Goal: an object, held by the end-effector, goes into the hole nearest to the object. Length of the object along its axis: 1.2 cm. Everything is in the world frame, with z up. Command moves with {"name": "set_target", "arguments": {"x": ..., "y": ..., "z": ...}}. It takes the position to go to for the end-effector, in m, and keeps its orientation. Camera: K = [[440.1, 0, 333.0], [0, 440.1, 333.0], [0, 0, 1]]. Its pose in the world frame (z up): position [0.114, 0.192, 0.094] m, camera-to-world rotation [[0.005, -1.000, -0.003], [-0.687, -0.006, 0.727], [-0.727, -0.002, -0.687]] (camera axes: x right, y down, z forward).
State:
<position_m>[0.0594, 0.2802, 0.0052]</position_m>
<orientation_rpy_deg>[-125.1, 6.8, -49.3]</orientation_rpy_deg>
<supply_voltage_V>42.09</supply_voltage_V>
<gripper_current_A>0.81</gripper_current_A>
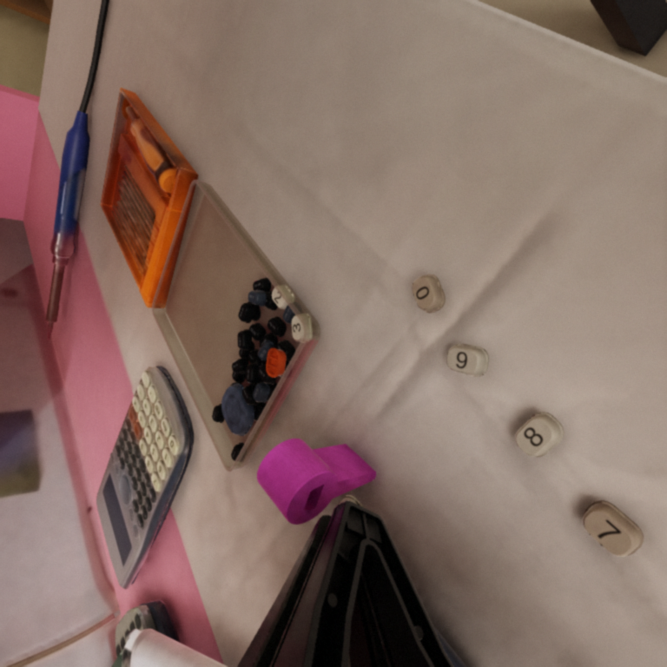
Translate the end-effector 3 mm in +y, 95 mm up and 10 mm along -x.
{"name": "set_target", "arguments": {"x": 0.0494, "y": 0.2832, "z": 0.1002}}
